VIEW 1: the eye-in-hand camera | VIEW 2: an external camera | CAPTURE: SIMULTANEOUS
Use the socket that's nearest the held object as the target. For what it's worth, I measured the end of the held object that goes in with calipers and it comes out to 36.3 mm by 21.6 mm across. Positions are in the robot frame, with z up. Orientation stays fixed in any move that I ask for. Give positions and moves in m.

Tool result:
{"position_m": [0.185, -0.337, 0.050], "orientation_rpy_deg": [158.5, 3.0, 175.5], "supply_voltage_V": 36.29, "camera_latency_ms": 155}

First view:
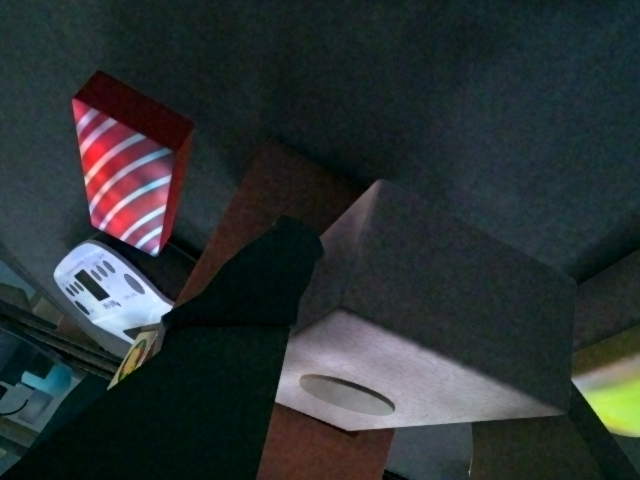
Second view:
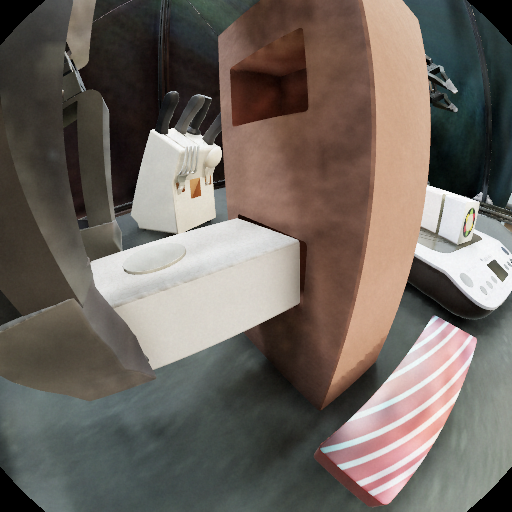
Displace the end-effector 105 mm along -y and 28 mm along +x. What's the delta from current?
[0.028, -0.105, 0.000]
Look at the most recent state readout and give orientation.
[158.5, 3.0, 175.5]
